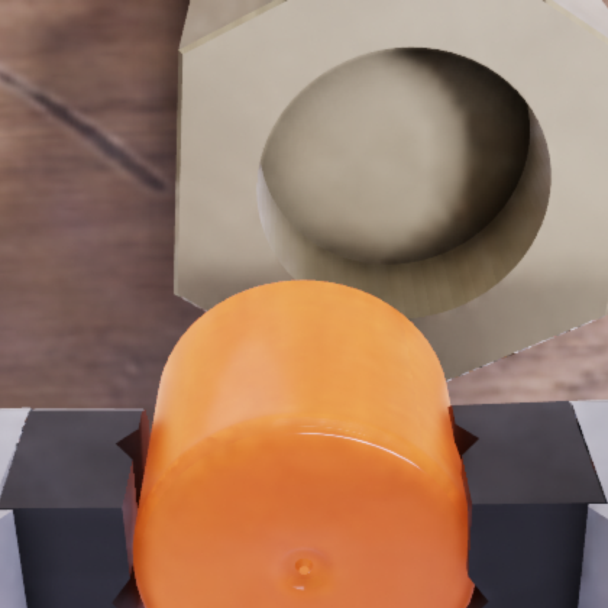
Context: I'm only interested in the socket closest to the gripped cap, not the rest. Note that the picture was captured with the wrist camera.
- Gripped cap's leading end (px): (301, 411)
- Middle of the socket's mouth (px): (402, 190)
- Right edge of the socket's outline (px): (551, 173)
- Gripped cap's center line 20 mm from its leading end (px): (303, 538)
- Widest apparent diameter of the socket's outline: 296 px
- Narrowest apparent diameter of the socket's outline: 268 px
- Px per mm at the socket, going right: 9.1
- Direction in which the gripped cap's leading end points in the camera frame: [0.06, -0.46, 0.89]
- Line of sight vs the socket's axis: 23°
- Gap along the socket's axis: 34.2 mm
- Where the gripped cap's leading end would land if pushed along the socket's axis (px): (298, 251)
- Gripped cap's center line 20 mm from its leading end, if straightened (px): (304, 546)
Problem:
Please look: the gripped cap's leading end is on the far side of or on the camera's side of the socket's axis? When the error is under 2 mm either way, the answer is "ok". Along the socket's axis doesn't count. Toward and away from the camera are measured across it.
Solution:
Far side
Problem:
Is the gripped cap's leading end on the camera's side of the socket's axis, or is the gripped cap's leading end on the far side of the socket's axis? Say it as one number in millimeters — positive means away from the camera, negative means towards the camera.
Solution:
+6.1
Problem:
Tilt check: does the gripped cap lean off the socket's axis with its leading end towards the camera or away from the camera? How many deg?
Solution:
Away, 2°
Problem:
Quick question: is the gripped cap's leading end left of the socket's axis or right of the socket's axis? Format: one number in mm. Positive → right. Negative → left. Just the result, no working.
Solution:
-12.2
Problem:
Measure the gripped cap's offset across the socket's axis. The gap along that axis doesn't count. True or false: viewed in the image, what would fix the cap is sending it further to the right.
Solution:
True
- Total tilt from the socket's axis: 2°
